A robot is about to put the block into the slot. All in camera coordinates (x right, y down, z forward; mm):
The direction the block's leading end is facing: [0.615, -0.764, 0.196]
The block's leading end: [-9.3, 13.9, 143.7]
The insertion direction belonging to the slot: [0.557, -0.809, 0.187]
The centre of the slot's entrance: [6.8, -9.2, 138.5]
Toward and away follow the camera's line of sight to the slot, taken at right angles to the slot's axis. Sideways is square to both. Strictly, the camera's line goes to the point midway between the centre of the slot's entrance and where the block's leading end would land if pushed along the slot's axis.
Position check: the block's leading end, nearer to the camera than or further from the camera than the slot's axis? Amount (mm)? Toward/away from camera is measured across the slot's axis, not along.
further, 10 mm
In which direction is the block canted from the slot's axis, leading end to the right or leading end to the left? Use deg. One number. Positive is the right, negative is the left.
4
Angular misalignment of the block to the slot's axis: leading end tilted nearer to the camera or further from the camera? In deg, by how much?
further, 1°
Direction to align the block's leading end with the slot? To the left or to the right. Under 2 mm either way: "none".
none
